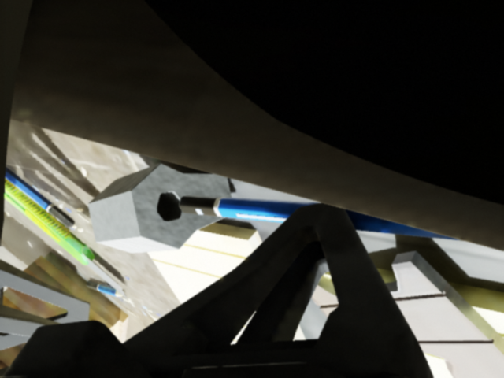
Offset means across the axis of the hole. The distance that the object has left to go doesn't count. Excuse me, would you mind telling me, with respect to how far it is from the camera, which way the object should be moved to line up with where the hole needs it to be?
Nearer the camera
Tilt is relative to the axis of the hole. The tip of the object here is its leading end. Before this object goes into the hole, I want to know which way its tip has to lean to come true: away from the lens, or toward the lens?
Away from the lens
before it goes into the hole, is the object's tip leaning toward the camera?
yes
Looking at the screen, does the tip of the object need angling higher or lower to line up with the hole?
Lower
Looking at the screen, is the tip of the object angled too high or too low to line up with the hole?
Too high
